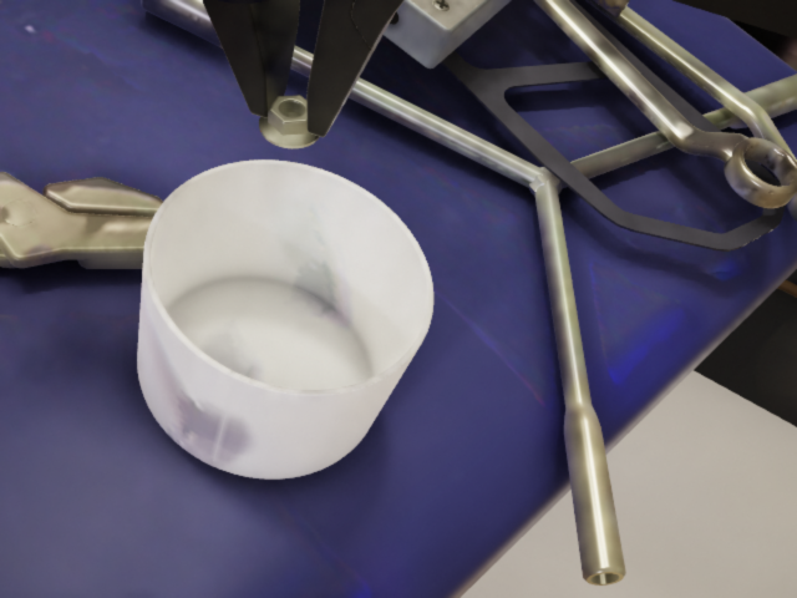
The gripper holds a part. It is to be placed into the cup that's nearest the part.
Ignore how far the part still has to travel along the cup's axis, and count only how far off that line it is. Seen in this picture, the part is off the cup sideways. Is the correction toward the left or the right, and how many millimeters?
Toward the right, 10 mm
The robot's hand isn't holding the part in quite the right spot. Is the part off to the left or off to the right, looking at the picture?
It's off to the left.
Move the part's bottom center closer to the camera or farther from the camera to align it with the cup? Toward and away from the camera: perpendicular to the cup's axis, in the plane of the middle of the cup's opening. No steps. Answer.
closer
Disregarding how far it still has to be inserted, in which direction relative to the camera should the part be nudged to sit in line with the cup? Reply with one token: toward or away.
toward
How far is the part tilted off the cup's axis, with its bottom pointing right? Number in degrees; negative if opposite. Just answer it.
8
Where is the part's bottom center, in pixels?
(290, 127)
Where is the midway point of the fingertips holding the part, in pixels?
(301, 113)
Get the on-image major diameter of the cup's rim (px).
283
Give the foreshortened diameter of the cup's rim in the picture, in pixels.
215
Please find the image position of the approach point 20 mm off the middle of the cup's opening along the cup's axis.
(311, 211)
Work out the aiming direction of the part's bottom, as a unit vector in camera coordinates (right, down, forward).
[-0.13, 0.63, 0.76]
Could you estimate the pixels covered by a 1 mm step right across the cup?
4.4
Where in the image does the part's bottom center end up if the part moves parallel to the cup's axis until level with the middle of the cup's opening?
(269, 204)
